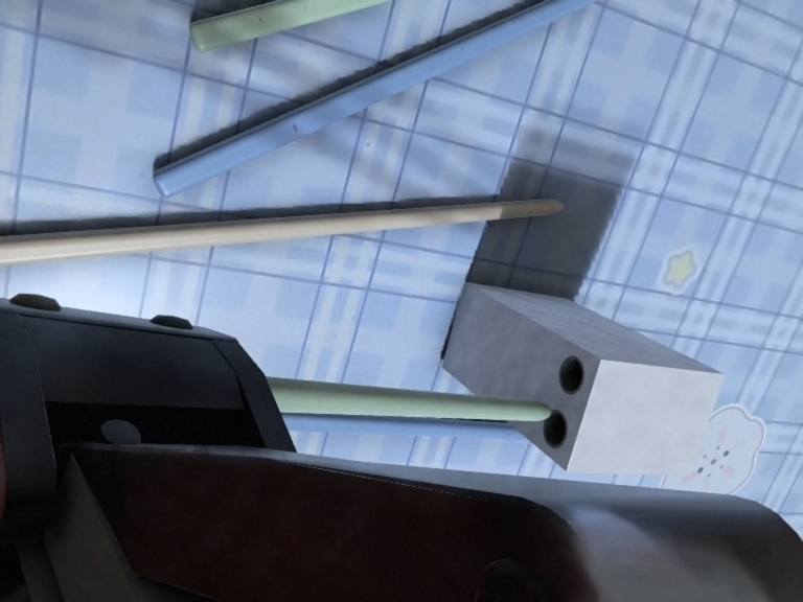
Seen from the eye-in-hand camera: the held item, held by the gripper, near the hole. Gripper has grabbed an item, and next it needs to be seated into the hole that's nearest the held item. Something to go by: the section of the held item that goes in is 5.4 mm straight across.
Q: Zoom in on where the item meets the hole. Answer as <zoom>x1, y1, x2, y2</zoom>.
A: <zoom>460, 350, 590, 480</zoom>
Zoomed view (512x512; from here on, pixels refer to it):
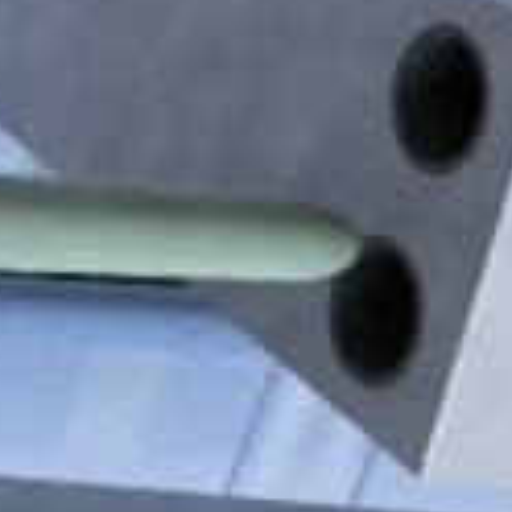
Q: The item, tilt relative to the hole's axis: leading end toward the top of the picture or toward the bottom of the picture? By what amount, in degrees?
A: Up, 1°
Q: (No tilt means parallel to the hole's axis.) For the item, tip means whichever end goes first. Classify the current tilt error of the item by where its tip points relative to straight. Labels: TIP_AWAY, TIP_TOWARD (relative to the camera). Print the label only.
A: TIP_AWAY
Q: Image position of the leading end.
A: (352, 243)
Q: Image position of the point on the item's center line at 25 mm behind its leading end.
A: (118, 229)
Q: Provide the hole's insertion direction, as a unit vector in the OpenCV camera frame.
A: [0.89, 0.13, 0.43]
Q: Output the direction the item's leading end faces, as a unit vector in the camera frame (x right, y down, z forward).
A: [0.72, 0.14, 0.68]
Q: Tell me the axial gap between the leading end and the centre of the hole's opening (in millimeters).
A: 2 mm
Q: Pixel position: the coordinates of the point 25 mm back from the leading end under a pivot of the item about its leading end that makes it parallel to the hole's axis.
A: (39, 220)
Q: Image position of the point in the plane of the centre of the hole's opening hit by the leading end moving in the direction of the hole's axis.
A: (376, 245)
